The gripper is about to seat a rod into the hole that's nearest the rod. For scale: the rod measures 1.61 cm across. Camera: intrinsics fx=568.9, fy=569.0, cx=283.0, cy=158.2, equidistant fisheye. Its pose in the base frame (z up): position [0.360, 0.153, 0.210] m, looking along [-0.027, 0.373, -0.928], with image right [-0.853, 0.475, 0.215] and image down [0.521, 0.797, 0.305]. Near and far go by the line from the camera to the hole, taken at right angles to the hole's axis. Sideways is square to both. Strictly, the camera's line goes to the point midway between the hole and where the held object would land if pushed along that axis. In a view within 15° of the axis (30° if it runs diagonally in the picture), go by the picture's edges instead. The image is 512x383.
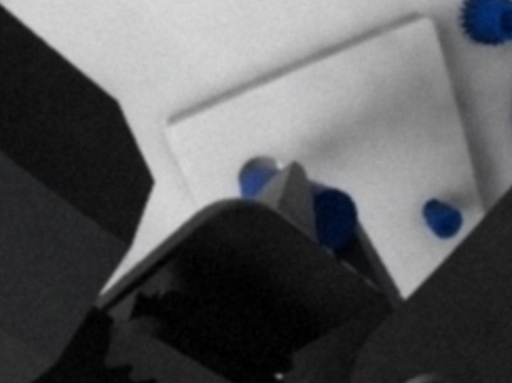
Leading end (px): x=263, y=188
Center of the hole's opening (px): x=261, y=178
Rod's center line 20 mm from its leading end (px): x=286, y=199
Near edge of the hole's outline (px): x=251, y=158
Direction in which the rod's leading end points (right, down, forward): [-0.38, -0.12, 0.92]
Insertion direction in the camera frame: [-0.22, -0.31, 0.93]
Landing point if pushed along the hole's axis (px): x=253, y=170
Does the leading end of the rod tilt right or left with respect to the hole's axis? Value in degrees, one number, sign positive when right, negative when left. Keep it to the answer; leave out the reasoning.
-14
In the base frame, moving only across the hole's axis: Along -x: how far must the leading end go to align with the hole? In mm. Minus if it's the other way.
1
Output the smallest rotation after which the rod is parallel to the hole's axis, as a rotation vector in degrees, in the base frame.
[-4, 14, 0]
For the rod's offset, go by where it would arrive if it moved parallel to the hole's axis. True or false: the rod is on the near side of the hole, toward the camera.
True
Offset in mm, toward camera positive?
4 mm
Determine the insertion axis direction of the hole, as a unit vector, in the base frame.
[0.00, 0.00, -1.00]
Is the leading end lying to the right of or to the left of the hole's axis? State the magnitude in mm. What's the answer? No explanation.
Left, 1 mm
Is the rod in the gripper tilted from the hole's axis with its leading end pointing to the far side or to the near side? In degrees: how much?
Far side, 5°
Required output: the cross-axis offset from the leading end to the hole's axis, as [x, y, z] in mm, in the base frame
[-1.0, 4.2, 0.0]
